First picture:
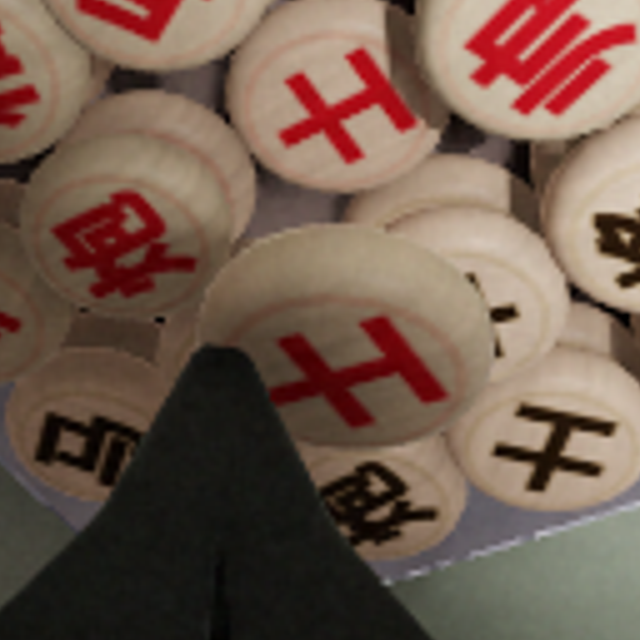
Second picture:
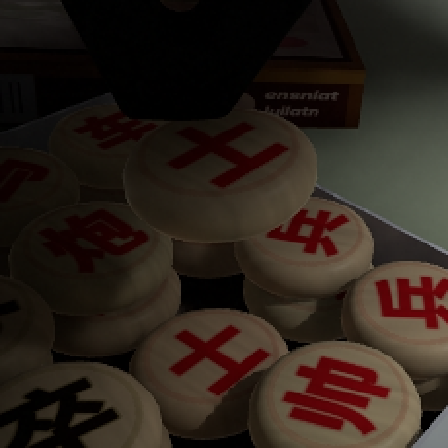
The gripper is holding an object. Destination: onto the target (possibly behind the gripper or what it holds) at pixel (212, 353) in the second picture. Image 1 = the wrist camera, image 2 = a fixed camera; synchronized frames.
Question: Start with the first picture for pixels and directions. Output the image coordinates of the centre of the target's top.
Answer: (335, 112)
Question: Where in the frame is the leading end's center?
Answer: (345, 308)
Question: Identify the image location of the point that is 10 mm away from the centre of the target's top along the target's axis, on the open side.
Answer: (331, 161)
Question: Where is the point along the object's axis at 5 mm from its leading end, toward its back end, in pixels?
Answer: (342, 350)
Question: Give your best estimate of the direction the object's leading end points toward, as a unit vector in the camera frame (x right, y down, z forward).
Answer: [0.14, -0.66, 0.74]
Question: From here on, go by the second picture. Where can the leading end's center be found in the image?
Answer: (226, 193)
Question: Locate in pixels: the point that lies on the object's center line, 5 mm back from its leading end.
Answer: (222, 165)
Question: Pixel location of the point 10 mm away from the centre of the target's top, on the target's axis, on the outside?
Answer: (214, 309)
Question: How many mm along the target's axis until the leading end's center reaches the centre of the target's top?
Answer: 35.1 mm
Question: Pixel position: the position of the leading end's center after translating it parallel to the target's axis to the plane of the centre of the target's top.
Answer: (220, 362)
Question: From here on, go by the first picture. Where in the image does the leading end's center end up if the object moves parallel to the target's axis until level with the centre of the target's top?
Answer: (357, 108)
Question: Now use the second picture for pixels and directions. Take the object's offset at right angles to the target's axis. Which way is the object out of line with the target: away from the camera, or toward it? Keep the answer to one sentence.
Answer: It is out of line toward the camera.
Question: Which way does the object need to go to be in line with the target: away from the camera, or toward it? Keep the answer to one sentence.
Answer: It needs to go away from the camera.
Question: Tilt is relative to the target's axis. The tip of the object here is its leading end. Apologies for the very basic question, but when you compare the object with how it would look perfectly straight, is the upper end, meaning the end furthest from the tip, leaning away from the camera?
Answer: No
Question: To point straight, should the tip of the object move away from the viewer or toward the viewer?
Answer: toward
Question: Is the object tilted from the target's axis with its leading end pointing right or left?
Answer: Right
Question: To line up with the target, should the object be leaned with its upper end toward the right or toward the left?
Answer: Its upper end should be leaned toward the right.
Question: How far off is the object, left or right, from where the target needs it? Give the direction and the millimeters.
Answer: 1.3 mm right
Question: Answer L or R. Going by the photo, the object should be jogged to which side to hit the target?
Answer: L
